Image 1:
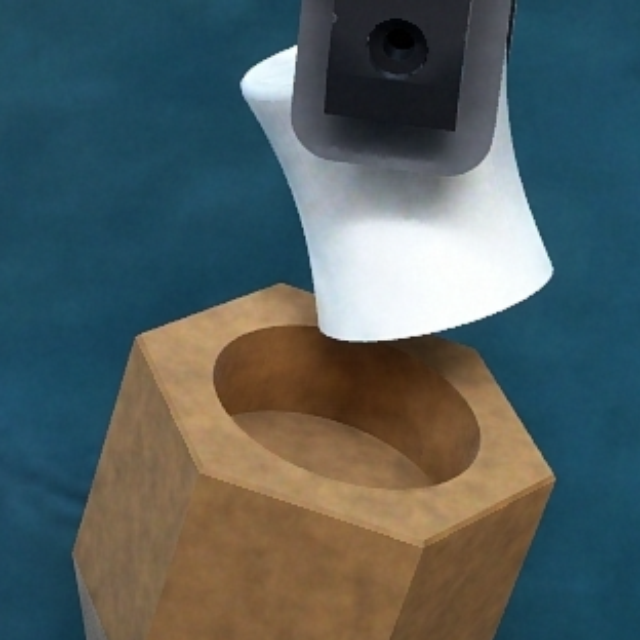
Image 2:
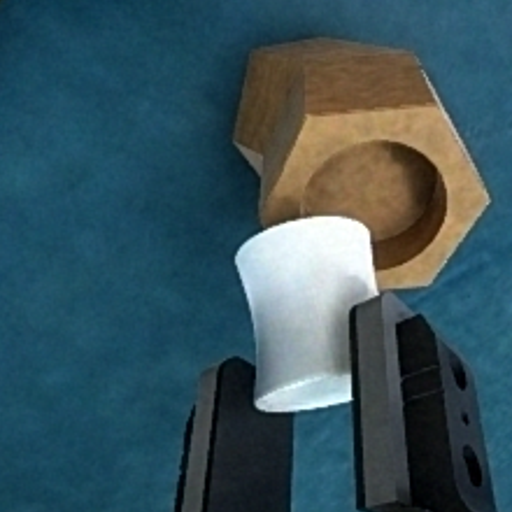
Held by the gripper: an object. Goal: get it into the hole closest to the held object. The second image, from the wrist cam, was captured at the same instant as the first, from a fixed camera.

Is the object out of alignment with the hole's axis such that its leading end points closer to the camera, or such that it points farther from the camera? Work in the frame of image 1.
Closer
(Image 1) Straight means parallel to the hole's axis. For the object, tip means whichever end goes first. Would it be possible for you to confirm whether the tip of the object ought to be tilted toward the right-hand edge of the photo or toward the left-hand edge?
It ought to be tilted toward the left-hand edge.
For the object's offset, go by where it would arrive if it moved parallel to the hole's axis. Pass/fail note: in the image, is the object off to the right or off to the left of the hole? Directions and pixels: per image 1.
Off to the right
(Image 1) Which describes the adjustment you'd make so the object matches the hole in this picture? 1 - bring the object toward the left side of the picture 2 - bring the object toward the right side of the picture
1
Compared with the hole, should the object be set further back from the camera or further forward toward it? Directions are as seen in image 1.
Further forward
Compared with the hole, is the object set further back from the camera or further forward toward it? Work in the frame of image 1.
Further back
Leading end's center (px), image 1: [435, 296]
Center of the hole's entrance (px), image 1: [348, 404]
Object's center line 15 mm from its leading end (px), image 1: [404, 175]
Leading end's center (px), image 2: [303, 250]
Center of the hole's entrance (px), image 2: [374, 211]
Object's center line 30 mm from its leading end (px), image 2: [333, 389]
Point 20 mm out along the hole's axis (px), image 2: [384, 264]
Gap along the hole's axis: 8.8 mm
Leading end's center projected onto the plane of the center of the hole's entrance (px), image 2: [302, 228]
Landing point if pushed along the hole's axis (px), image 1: [414, 356]
